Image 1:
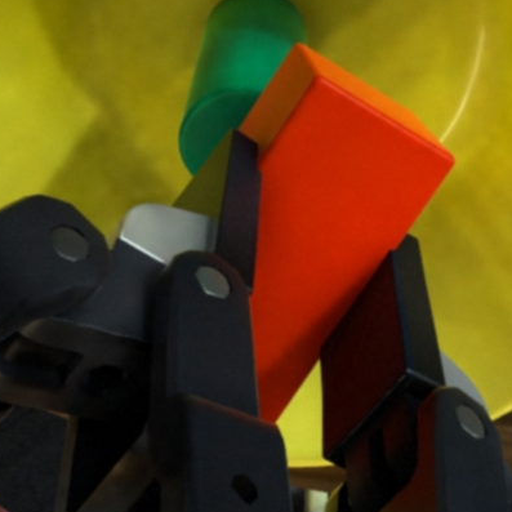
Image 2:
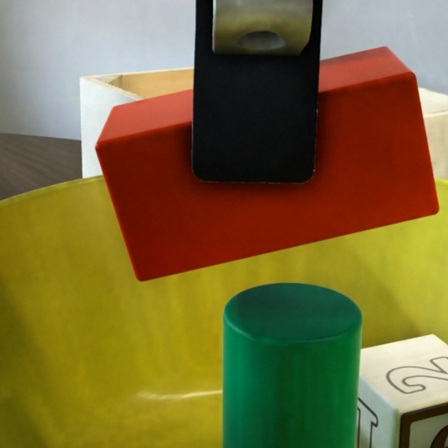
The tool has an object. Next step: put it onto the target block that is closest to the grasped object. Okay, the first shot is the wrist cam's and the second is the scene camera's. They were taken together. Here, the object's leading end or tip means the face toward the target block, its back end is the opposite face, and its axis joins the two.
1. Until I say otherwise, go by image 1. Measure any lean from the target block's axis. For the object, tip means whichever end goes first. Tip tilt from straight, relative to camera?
13.2° away from the camera.

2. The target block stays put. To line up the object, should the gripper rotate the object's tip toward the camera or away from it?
Rotate the tip 13.2° toward the camera.

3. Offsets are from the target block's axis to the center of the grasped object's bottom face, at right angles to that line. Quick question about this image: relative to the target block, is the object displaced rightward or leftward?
It's displaced rightward.

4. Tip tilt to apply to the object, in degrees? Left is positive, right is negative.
-6.6°

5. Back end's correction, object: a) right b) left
b

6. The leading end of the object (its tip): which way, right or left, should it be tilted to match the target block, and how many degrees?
Right, 6.6°

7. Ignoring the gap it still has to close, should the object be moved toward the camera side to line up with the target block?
Yes

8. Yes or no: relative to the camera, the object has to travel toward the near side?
Yes
